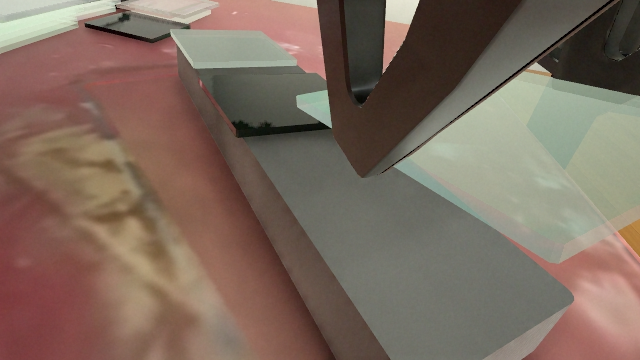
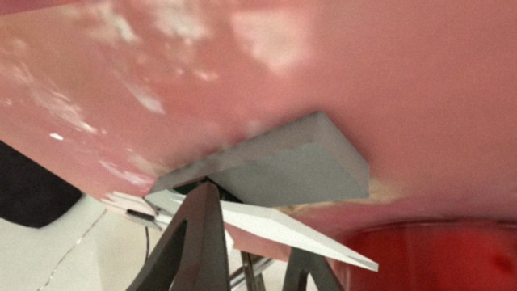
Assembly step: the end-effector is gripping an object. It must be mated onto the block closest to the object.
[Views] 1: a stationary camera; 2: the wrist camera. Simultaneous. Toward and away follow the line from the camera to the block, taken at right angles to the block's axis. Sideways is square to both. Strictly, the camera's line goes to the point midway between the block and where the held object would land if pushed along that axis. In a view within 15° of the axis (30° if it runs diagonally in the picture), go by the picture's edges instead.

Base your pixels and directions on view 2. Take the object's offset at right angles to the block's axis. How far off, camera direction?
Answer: 19.3 mm too close to the camera.
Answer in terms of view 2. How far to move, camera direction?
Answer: 19.3 mm away from the camera.
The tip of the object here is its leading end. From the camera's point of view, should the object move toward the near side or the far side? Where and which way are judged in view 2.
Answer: Toward the far side.
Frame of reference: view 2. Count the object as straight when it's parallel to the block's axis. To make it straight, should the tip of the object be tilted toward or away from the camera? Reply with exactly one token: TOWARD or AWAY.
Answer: AWAY
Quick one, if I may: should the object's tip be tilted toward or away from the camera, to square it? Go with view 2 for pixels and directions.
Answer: Away
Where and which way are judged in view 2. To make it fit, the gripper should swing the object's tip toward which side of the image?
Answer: Left
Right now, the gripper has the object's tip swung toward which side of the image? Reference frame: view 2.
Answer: Right
